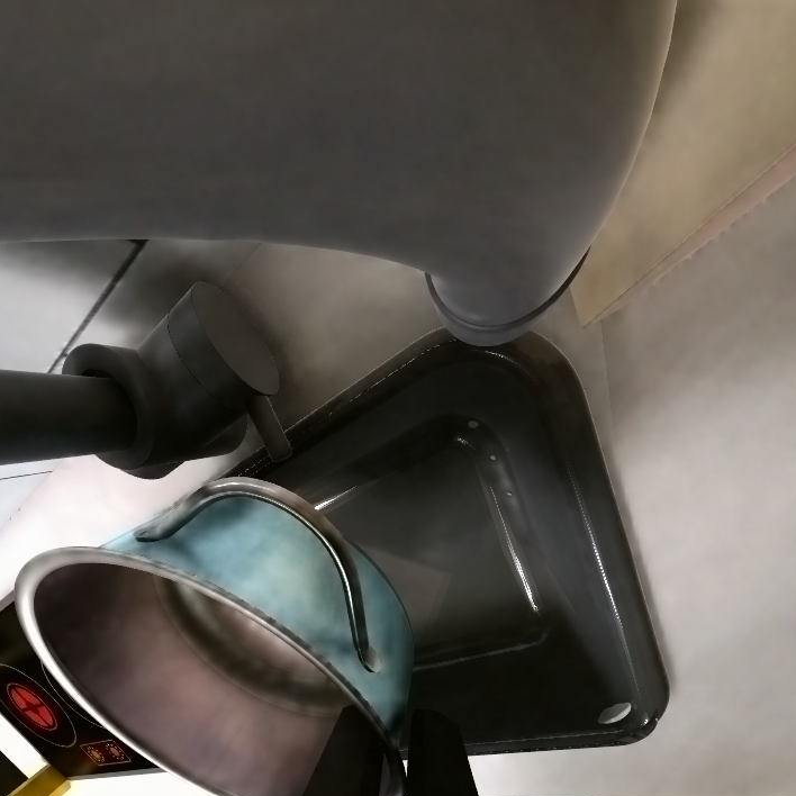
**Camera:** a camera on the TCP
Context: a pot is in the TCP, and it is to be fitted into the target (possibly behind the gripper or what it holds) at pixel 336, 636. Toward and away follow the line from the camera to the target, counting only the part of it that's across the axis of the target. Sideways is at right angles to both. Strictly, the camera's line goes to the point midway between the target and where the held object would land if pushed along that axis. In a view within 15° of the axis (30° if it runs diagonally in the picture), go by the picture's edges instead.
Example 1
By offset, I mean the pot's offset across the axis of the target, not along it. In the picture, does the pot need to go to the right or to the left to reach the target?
It needs to go to the right.
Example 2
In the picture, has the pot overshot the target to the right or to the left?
It has overshot to the left.
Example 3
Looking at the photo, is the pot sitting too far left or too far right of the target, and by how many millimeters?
Too far left, 24 mm
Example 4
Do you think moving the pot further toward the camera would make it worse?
Yes
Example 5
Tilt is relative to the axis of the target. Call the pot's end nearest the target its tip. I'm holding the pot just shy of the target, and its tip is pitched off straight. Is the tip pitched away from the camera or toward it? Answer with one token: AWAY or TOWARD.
TOWARD
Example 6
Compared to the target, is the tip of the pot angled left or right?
Left.
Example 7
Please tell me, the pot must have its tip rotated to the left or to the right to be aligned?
To the right.
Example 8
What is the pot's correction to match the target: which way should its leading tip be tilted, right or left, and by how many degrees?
Right, 5 degrees
